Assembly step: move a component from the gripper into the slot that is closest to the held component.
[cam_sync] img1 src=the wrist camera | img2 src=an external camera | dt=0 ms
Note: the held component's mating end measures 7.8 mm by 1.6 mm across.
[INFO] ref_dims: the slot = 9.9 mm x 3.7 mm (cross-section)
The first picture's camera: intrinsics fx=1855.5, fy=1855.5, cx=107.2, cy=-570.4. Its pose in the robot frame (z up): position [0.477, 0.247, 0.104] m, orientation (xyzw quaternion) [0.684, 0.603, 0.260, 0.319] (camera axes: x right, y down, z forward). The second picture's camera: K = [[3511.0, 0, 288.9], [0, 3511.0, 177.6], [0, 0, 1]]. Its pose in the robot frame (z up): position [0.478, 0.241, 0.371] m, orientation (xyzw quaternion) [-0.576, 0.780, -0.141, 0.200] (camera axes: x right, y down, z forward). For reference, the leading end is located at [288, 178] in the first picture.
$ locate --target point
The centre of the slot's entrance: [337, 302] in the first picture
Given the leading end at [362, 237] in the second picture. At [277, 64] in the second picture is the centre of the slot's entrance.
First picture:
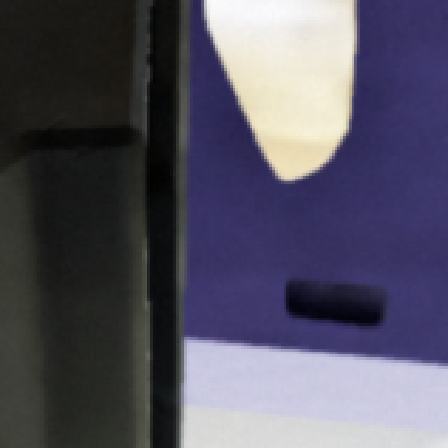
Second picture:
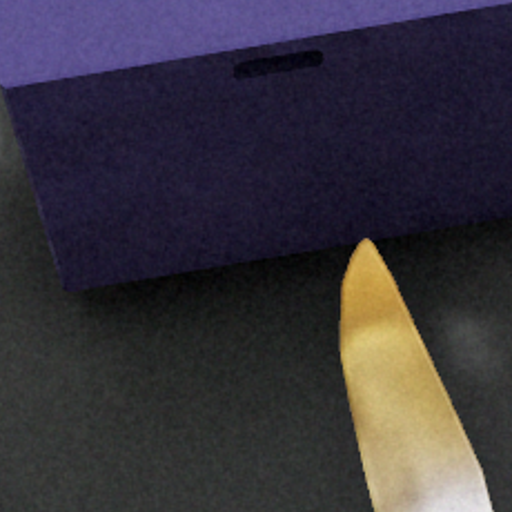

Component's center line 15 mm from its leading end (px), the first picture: [294, 110]

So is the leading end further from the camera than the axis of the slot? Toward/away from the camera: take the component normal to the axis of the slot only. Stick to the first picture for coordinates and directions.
Yes

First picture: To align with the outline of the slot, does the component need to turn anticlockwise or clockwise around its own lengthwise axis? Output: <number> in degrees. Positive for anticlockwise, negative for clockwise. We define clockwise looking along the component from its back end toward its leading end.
3
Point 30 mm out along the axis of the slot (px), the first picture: [361, 190]
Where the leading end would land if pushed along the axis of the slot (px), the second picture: [333, 74]
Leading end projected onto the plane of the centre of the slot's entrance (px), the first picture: [279, 252]

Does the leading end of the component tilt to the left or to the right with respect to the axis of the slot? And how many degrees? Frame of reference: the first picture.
1° right

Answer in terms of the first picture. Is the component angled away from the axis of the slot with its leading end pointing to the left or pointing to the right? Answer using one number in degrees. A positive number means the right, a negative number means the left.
1
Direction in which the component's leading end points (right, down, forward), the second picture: [-0.17, -0.87, 0.46]
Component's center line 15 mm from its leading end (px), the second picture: [388, 366]

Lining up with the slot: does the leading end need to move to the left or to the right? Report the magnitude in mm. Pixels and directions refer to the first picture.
6 mm right

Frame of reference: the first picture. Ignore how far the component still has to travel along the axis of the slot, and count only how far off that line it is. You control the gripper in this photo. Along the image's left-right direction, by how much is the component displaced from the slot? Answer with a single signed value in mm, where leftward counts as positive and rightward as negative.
+6 mm
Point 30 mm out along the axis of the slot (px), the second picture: [321, 315]
